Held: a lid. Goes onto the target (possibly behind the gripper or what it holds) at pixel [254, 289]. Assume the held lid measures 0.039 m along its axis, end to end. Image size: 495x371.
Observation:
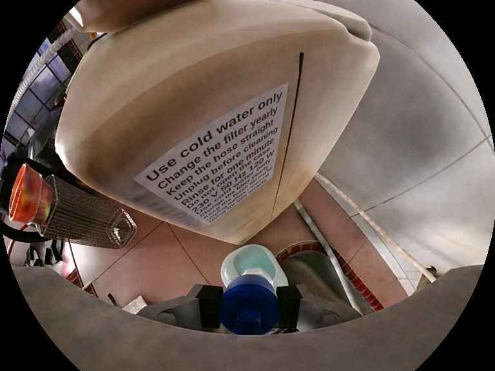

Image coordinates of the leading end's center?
(250,296)
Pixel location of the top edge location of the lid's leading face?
(250,273)
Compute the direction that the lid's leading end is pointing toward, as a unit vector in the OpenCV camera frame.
[0.04, 0.30, 0.95]
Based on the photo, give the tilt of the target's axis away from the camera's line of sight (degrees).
14 degrees
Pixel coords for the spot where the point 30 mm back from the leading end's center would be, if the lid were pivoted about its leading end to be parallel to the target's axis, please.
(248,315)
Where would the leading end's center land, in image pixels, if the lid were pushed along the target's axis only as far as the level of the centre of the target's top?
(250,295)
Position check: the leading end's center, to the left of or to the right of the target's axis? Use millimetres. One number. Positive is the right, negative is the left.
-3
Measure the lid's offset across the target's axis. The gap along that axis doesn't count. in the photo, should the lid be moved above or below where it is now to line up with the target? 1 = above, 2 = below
1
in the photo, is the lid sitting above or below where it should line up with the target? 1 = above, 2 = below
2
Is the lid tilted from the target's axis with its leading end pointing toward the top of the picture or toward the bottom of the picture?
Up
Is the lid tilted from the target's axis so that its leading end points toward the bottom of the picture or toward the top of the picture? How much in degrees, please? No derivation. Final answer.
Up, 3 degrees
